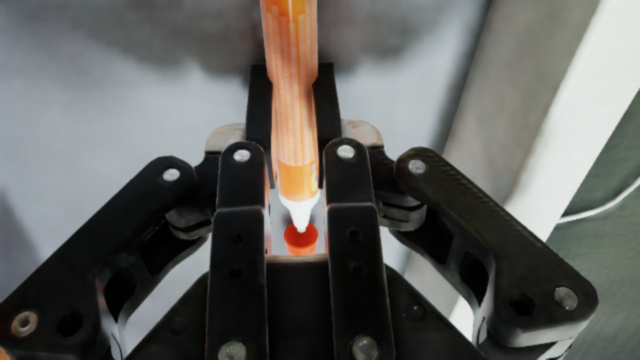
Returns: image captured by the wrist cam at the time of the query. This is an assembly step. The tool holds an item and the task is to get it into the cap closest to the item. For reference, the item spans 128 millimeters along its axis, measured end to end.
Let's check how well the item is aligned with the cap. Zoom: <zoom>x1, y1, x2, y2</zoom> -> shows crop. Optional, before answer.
<zoom>260, 170, 360, 270</zoom>
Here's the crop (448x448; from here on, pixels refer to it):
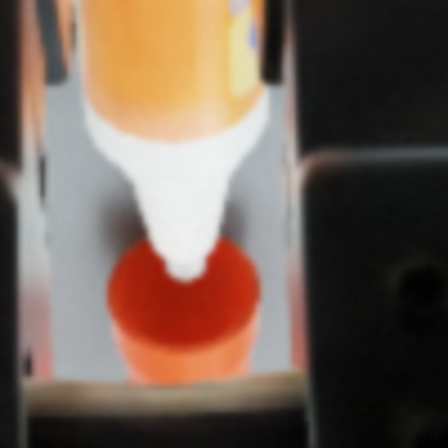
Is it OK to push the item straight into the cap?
Yes. It's lined up and straight, so guide it straight in.
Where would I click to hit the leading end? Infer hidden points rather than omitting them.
(185, 269)
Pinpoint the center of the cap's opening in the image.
(183, 289)
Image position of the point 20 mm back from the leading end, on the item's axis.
(178, 134)
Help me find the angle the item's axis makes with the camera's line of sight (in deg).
36
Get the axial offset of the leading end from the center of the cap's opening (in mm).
1
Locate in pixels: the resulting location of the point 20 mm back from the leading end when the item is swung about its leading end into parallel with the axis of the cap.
(177, 134)
